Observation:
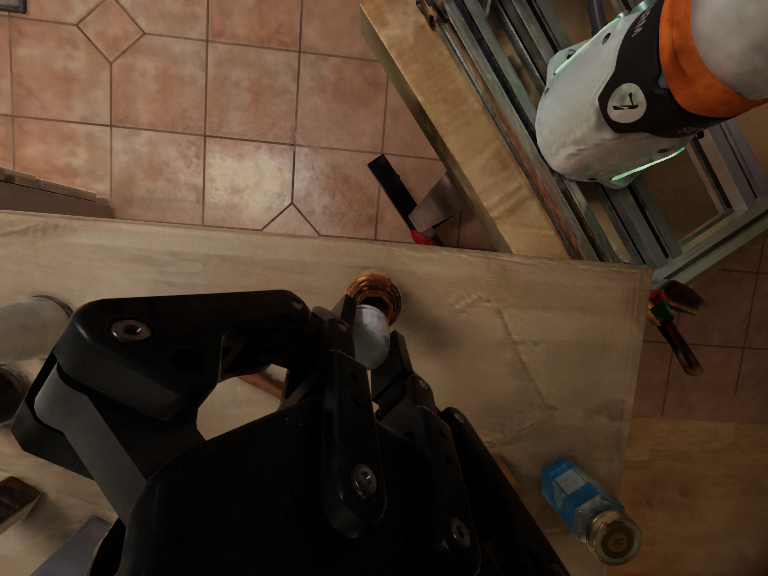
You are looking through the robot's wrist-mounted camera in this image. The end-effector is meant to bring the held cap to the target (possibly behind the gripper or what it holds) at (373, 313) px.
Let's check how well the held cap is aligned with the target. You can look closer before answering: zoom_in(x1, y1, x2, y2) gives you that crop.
zoom_in(320, 270, 420, 370)
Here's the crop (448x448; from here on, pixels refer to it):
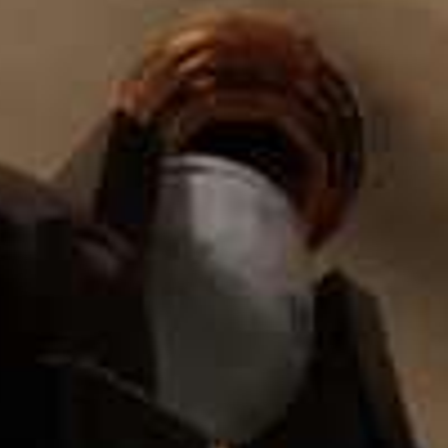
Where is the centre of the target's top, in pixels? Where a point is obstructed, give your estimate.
x=240, y=194
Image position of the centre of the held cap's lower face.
x=191, y=264
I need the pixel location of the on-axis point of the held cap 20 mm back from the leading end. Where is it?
x=187, y=351
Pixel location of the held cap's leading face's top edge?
x=189, y=153
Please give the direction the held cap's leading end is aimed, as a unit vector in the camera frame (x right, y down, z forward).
[-0.05, -0.33, 0.94]
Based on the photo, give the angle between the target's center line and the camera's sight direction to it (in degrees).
10°
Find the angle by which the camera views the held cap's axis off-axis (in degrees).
28°
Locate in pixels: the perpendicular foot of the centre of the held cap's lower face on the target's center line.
x=241, y=208
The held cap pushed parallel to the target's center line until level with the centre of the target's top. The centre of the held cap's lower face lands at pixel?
x=193, y=247
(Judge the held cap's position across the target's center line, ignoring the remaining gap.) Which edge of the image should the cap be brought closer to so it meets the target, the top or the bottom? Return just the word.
top
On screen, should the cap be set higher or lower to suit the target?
higher
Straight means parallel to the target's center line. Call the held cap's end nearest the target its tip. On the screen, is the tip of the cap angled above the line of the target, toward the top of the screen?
Yes
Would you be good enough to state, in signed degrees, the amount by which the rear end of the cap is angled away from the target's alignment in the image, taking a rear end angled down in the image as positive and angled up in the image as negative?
+14°
